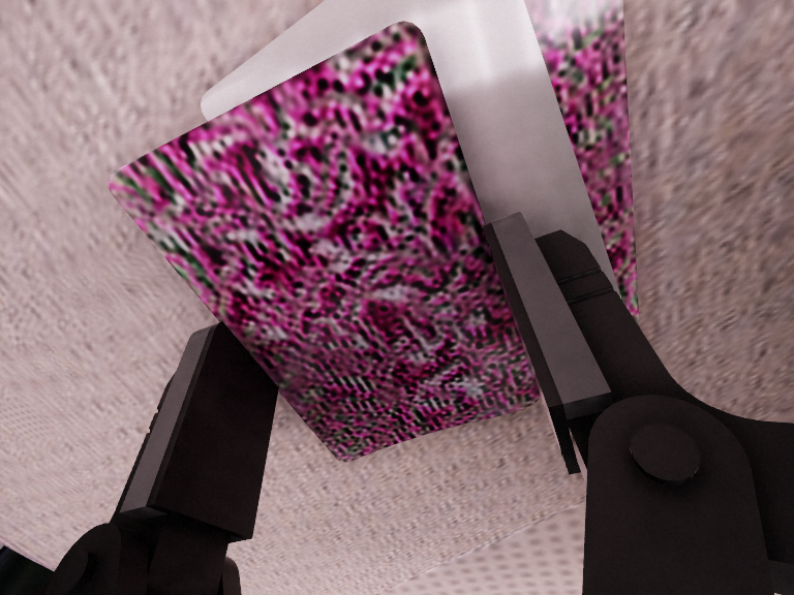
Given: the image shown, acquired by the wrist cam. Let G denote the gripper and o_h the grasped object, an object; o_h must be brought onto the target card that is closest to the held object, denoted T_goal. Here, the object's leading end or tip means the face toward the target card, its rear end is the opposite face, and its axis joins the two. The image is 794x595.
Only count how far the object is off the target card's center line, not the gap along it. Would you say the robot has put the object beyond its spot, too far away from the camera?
Yes
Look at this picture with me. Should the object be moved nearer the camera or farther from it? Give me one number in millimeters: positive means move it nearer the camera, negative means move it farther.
+16.2 mm
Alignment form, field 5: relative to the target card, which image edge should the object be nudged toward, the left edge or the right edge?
Right edge
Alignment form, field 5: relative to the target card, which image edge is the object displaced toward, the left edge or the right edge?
Left edge
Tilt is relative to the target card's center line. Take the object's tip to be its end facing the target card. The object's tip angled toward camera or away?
toward
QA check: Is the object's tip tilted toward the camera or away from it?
The tip is tilted 3° toward the camera.
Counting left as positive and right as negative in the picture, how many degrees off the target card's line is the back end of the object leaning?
-6°
